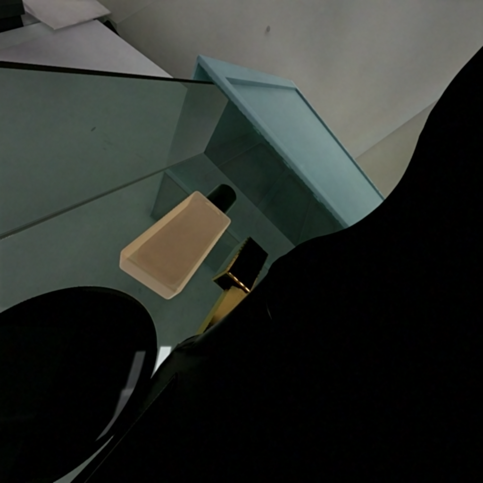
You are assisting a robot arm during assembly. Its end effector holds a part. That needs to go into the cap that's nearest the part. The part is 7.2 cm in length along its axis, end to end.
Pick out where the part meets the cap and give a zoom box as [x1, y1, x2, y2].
[190, 240, 290, 340]
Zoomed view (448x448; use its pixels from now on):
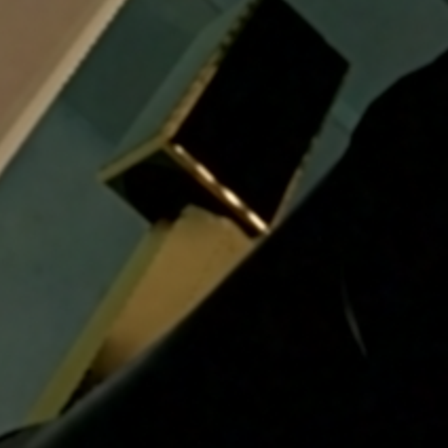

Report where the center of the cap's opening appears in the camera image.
[177, 207]

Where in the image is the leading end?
[210, 245]

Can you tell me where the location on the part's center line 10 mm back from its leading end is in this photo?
[177, 306]

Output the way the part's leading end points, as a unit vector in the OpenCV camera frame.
[0.43, -0.57, 0.70]

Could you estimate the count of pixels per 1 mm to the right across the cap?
6.6

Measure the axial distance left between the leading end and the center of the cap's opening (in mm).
4.3

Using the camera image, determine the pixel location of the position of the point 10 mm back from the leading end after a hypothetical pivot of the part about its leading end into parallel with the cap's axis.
[177, 307]

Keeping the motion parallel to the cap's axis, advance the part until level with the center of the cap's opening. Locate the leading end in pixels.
[223, 221]

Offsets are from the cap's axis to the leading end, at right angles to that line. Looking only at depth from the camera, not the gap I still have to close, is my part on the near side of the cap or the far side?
It's on the near side.

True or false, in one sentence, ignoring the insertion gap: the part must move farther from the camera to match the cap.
True, it must move farther from the camera.

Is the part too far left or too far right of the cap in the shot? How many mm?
Right, 6.9 mm
